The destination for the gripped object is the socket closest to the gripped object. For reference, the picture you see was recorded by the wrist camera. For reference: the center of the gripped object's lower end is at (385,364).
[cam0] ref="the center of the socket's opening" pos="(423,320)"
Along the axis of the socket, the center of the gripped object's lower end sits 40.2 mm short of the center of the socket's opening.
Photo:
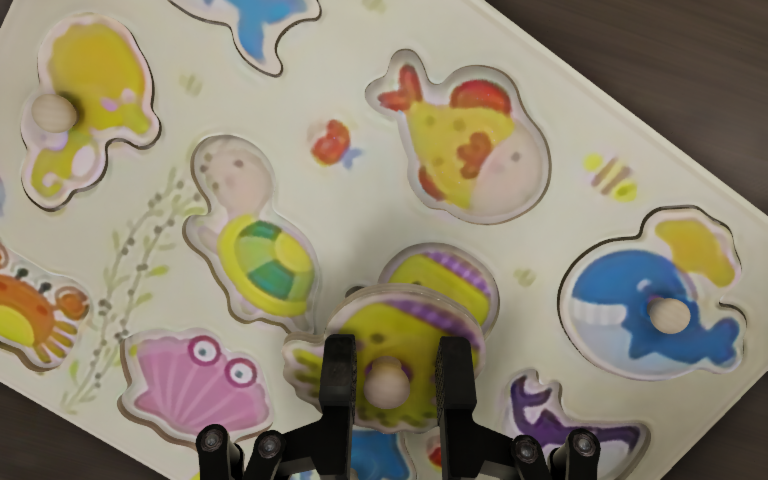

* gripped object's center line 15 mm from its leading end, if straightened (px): (385,392)
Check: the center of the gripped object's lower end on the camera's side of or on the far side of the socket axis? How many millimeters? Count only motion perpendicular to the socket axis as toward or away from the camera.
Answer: camera's side, 4.0 mm
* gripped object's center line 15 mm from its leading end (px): (385,406)
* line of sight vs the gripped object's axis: 46°
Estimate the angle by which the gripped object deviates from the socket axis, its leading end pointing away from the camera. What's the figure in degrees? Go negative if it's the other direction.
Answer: -18
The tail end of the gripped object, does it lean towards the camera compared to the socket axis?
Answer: no
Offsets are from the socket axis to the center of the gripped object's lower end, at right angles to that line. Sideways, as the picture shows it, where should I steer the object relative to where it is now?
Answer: Further right
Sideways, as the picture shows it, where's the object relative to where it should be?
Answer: Too far left
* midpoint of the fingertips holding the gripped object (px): (396,356)
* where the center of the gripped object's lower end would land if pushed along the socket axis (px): (387,313)
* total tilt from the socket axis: 18°
